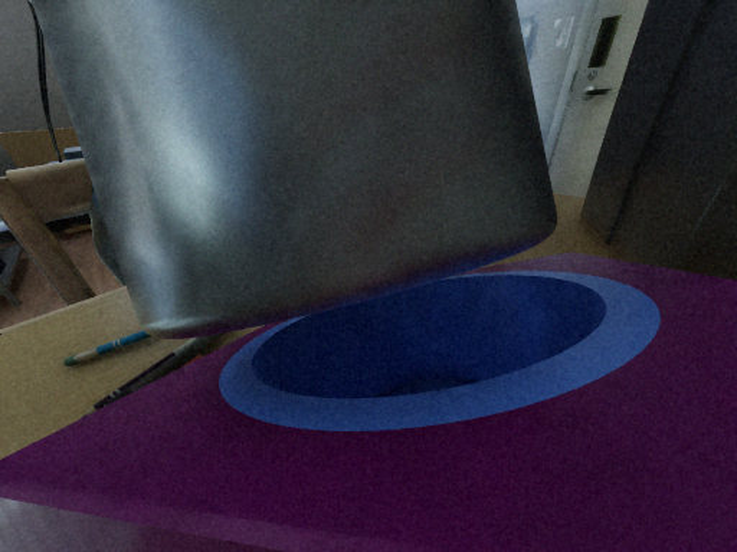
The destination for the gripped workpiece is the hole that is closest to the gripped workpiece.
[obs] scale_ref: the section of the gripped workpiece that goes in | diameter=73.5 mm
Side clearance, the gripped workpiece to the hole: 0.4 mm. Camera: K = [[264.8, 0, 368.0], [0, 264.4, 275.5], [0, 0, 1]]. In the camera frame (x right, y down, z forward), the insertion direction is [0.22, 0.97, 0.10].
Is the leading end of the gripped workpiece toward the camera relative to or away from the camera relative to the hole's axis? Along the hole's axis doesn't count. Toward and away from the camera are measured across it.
toward

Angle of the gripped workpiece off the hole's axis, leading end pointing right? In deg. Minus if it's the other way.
2

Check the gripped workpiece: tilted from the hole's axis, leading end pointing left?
no
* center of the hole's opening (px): (408, 310)
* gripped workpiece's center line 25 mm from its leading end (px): (328, 164)
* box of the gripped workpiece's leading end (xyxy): [150, 235, 556, 345]
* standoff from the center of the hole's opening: 11.4 mm
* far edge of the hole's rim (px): (396, 287)
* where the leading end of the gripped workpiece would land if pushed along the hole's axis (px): (368, 327)
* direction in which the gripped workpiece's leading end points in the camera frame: [0.25, 0.97, 0.07]

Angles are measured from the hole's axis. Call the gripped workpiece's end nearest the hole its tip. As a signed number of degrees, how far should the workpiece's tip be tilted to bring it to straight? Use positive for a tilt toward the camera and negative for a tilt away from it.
-2°
